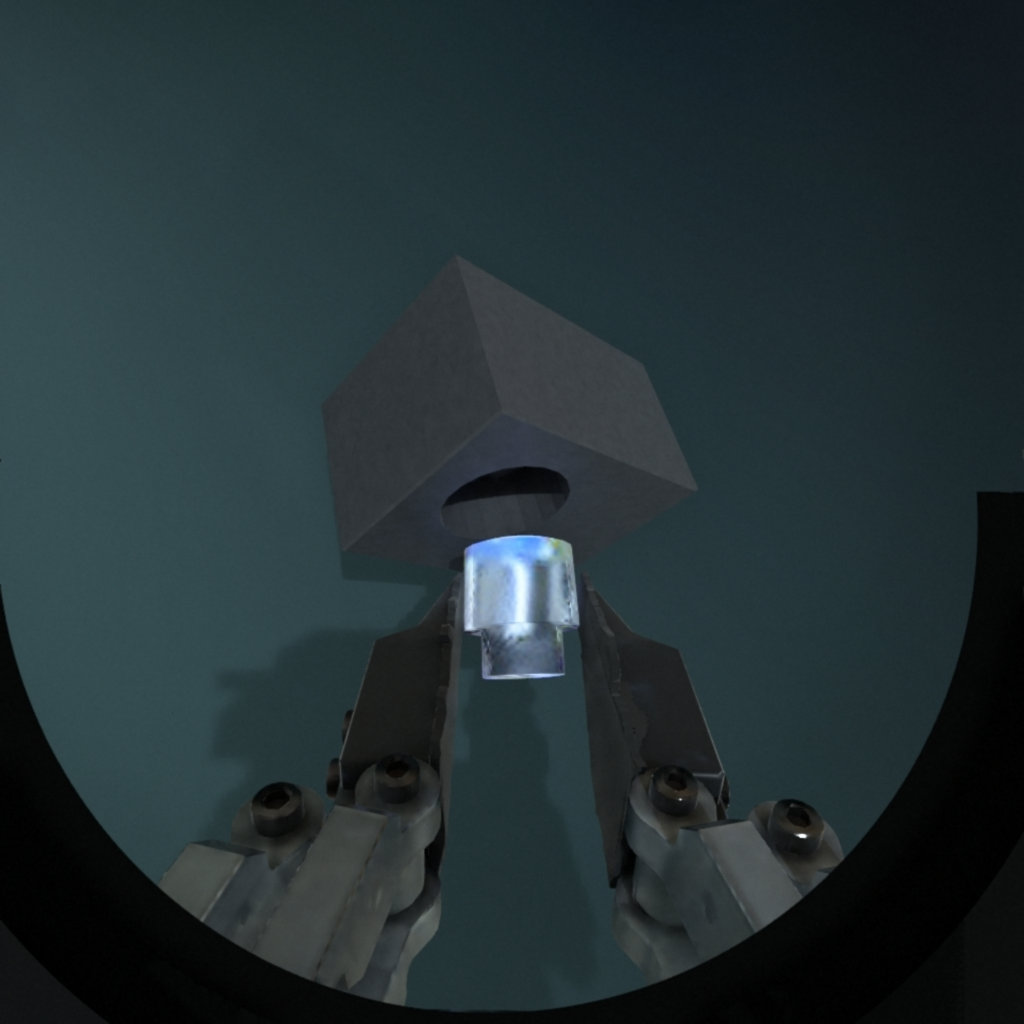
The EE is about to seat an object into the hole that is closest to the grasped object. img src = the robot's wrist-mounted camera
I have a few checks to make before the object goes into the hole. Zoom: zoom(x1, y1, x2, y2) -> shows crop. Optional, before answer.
zoom(350, 420, 660, 730)
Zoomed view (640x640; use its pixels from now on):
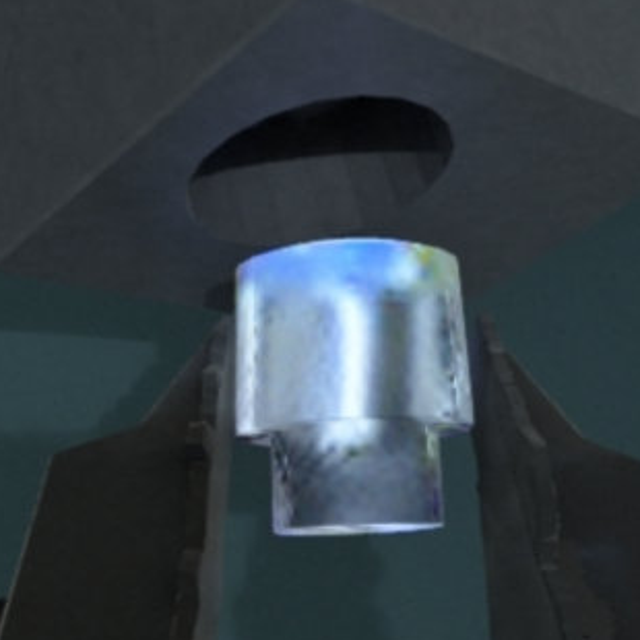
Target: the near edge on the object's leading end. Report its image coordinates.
[332, 231]
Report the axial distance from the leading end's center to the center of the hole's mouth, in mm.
8.6 mm
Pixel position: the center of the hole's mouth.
[320, 176]
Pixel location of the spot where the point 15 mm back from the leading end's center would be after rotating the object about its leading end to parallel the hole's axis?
[384, 397]
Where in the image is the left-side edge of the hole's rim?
[187, 213]
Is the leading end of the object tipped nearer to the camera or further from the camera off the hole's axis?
Nearer
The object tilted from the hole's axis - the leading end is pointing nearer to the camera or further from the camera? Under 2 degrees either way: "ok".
Nearer
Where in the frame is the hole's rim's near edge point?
[300, 104]
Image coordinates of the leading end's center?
[346, 259]
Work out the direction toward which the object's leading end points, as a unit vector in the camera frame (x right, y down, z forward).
[-0.05, -0.96, 0.28]
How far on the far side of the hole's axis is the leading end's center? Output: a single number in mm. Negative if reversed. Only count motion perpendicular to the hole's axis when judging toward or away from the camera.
2.2
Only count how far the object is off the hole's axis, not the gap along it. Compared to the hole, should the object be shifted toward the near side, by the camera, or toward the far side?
Toward the near side, 2.2 mm.
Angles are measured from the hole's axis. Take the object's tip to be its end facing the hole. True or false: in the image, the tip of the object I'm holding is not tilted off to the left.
True
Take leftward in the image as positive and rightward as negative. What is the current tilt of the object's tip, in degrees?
-12°
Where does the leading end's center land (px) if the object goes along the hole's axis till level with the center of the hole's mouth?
[325, 185]
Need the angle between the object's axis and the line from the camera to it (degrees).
76 degrees
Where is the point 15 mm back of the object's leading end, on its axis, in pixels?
[353, 411]
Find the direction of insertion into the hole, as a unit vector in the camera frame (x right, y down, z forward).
[-0.24, -0.84, 0.48]
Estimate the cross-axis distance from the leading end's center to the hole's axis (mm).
2.2 mm
